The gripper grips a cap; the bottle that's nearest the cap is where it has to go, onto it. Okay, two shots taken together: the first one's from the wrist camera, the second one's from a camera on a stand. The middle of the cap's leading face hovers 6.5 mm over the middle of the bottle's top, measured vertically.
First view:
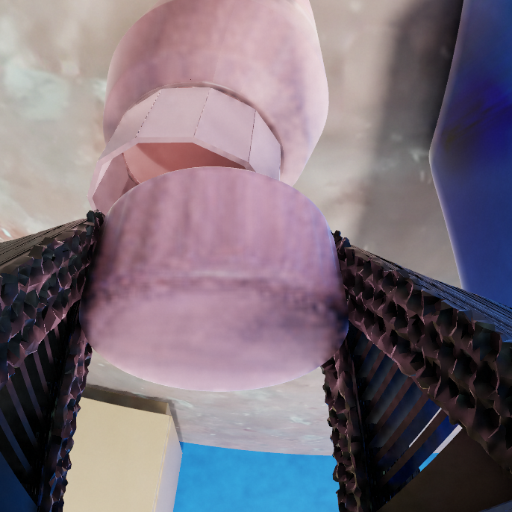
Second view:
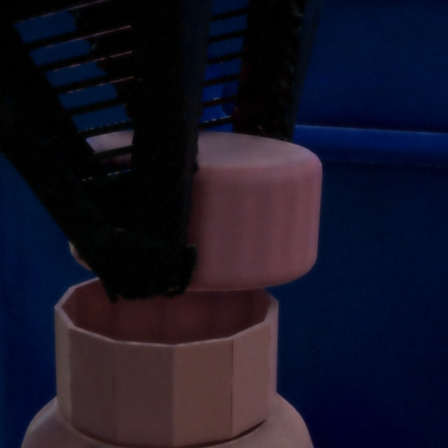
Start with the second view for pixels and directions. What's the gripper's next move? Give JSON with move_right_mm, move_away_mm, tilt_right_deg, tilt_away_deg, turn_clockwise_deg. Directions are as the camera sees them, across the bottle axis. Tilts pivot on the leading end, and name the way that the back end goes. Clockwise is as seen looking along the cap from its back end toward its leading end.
{"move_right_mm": -5.7, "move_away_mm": -8.3, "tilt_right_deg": -3, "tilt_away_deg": -6, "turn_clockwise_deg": 0}
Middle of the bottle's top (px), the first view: (180,217)
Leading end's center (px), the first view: (216,250)
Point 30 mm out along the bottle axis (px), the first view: (151,326)
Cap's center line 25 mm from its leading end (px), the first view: (213,348)
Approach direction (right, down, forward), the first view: [0.10, -0.70, 0.70]
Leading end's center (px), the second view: (193,262)
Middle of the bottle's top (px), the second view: (167,304)
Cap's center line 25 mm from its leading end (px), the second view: (198,149)
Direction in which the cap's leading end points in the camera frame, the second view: [-0.06, 0.98, 0.21]
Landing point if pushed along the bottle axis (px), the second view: (193,290)
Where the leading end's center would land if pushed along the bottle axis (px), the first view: (219,230)
